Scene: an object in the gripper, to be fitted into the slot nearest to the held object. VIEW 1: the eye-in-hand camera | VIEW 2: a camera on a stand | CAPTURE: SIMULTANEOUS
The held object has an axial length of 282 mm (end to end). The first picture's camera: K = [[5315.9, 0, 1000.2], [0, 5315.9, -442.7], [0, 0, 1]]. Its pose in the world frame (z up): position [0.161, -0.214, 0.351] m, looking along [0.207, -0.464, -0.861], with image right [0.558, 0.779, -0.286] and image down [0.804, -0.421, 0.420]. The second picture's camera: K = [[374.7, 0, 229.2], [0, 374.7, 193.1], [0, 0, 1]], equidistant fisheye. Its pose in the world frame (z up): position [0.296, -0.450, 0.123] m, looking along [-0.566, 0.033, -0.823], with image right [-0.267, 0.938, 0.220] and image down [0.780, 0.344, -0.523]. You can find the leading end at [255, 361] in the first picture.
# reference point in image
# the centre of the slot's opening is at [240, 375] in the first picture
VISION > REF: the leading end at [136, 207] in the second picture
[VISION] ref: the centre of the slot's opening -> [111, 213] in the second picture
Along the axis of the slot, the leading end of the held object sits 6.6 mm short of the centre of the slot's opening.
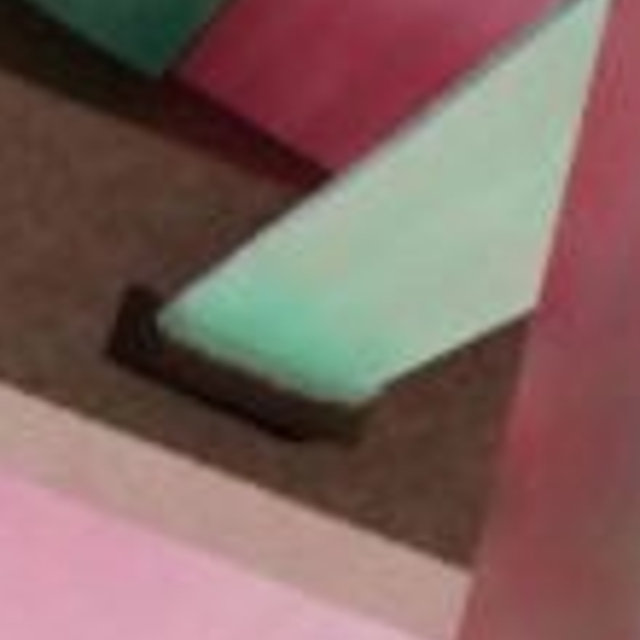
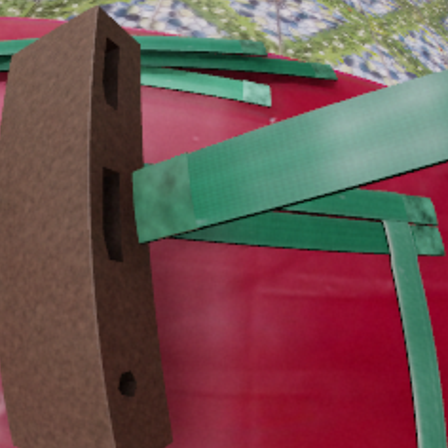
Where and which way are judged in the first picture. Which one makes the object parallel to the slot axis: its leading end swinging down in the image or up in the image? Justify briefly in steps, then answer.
Leading end at [255, 361]
50 mm back along its center line: [354, 301]
If it were straight, that would be at [403, 256]
The difference has a component of 46.7 px down in the image
At about 15.29 px/mm, that's 46.7 / 15.29 = 3.1 mm
Its tail end leans asin(3.1 / 50) = 4° that way, so its leading end points up in the image
Final answer: down
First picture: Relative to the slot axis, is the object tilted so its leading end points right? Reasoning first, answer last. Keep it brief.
Leading end at [255, 361]
50 mm back along its center line: [354, 301]
If it were straight, that would be at [403, 256]
The difference has a component of 46.9 px left
At about 15.1 px/mm, that's 46.9 / 15.1 = 3.1 mm
Its tail end leans asin(3.1 / 50) = 4° that way, so its leading end points right
Final answer: yes
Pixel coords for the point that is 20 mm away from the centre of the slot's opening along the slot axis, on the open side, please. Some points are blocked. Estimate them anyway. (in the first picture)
[293, 338]
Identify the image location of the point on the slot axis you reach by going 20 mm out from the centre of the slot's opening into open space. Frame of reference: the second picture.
[192, 194]
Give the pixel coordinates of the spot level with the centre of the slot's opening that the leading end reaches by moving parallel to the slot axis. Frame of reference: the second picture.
[111, 212]
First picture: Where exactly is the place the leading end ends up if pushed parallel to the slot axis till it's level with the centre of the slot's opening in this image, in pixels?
[238, 373]
